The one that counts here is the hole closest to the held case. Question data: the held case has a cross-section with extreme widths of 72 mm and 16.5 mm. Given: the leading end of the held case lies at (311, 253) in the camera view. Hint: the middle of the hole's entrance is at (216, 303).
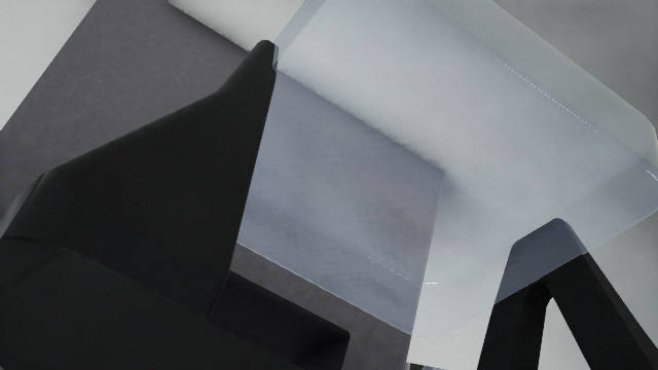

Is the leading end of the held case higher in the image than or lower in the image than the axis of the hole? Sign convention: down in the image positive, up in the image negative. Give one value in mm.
-6.6

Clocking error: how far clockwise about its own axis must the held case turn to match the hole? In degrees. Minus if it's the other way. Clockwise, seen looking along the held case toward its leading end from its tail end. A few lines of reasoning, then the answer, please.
Across its leading end, its midline runs from (189, 186) to (418, 313)
Matched to the hole, that would run from (190, 184) to (418, 315)
So it's rolled about 1° counterclockwise
Answer: 1

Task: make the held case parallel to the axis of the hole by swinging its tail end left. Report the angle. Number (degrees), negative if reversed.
5

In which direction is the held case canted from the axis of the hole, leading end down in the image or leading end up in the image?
Down

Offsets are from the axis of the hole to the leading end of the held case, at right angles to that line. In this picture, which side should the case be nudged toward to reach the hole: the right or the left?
It should be nudged toward the left.

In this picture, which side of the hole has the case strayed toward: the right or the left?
It has strayed toward the right.

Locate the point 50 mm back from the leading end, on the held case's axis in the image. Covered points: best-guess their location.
(452, 132)

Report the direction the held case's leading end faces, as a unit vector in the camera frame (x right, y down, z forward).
[-0.55, 0.52, 0.65]

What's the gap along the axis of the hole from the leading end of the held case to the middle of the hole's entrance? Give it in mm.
25.2 mm

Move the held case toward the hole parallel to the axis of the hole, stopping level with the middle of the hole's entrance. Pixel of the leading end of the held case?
(266, 288)

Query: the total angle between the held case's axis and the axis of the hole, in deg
9°
